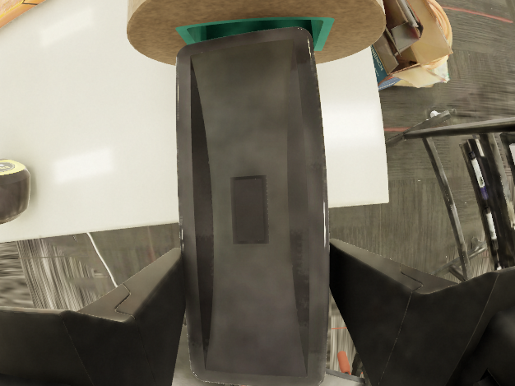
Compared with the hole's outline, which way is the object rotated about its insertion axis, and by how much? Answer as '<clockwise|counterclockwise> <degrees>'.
counterclockwise 8.0
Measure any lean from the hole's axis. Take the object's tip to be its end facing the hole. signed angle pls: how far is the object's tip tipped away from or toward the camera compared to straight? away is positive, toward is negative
+9.7°
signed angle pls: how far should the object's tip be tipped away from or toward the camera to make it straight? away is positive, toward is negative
-9.7°
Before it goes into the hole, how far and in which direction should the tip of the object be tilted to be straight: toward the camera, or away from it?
9.7° toward the camera
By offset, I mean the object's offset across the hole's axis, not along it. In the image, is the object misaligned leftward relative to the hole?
Yes
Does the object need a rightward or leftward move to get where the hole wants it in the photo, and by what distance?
Rightward, 3 mm
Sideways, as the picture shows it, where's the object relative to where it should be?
Too far left
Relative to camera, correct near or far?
Far
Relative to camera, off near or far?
Near
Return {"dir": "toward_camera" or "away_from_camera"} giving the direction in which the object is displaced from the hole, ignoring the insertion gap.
{"dir": "toward_camera"}
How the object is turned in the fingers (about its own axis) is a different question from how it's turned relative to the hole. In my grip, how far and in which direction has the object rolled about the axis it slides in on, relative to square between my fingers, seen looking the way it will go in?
16.8° counterclockwise
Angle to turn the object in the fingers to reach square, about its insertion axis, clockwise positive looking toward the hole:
+16.8°
